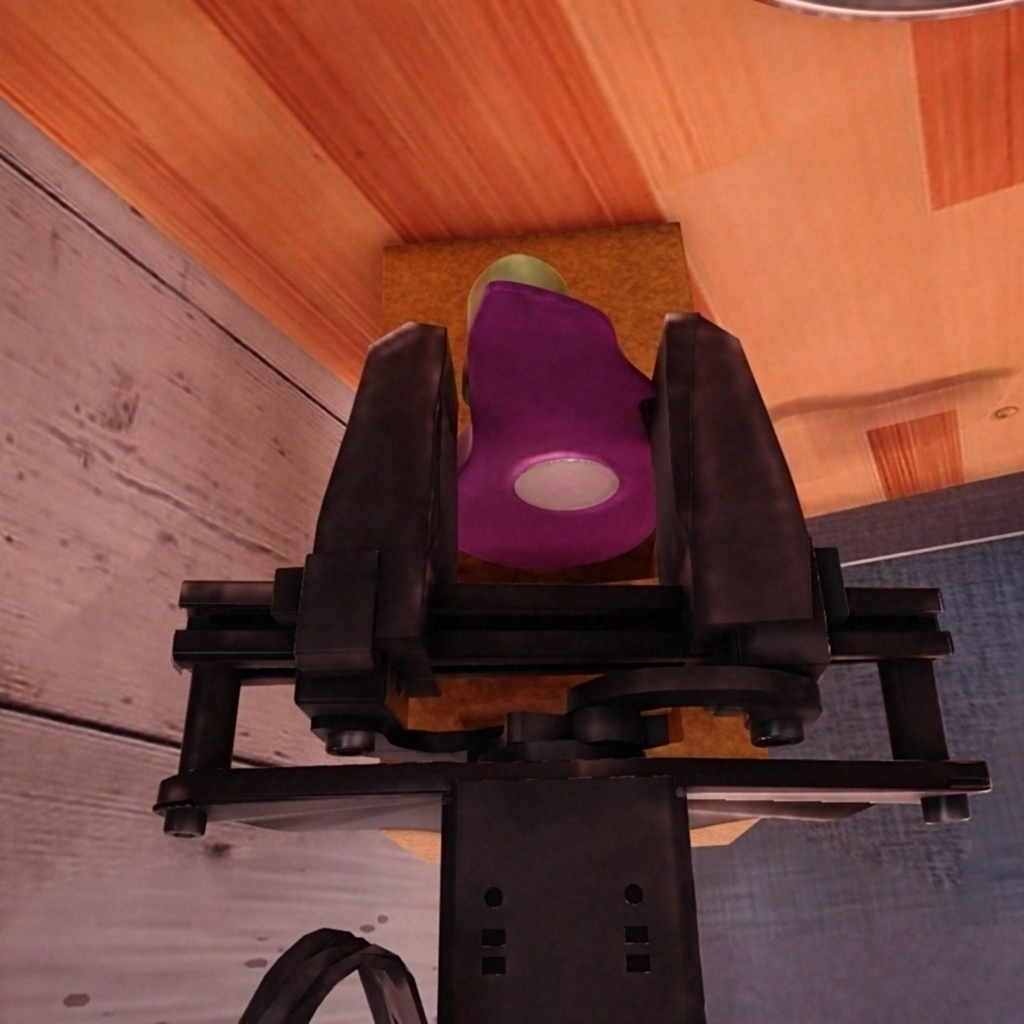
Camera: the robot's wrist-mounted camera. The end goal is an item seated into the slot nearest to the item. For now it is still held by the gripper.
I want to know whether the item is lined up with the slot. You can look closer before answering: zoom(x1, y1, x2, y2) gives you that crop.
zoom(220, 180, 760, 720)
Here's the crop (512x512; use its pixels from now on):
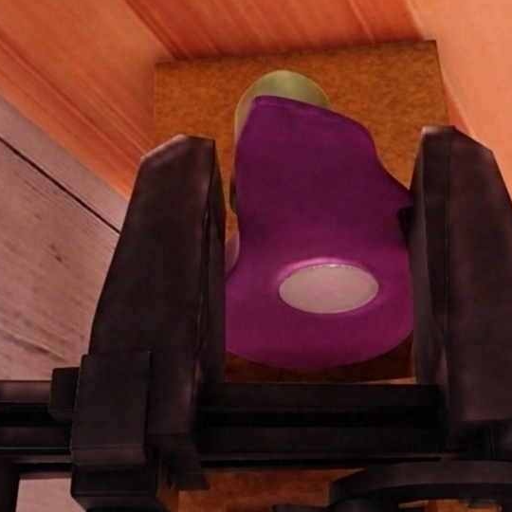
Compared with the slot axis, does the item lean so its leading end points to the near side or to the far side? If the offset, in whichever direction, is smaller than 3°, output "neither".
neither
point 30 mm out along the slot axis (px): [313, 303]
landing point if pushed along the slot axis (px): [313, 354]
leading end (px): [313, 351]
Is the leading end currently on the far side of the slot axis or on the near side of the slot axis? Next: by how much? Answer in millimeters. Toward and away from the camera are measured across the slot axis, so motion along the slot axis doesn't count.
far side, 2.2 mm
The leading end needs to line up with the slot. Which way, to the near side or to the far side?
near side
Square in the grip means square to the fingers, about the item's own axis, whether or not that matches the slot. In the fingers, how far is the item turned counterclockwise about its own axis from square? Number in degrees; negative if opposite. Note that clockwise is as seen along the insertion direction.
0
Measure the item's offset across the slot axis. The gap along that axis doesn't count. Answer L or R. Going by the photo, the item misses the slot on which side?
L
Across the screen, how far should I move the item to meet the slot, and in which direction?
0.7 mm to the right
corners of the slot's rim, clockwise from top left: [217, 349], [414, 334], [420, 378], [218, 392]
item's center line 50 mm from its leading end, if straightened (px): [305, 236]
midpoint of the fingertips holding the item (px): [315, 175]
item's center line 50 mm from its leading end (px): [301, 232]
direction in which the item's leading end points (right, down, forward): [0.08, 0.44, 0.89]
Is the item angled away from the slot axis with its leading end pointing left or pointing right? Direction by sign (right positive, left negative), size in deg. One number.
1
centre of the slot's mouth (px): [317, 363]
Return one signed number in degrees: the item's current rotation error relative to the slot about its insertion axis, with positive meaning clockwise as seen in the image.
2
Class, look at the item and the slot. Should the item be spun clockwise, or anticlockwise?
anticlockwise
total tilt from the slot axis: 1°
